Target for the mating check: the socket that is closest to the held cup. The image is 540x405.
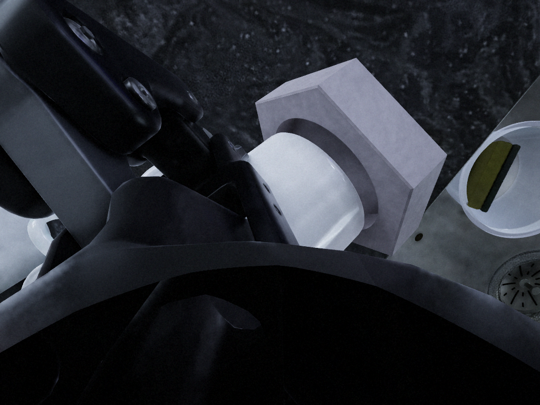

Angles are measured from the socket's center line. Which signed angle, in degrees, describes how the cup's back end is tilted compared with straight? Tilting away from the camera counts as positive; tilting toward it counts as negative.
+3°
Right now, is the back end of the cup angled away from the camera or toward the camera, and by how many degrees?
Away from the camera, 3 degrees
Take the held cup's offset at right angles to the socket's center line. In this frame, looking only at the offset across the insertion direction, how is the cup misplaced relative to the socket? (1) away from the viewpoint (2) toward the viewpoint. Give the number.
1
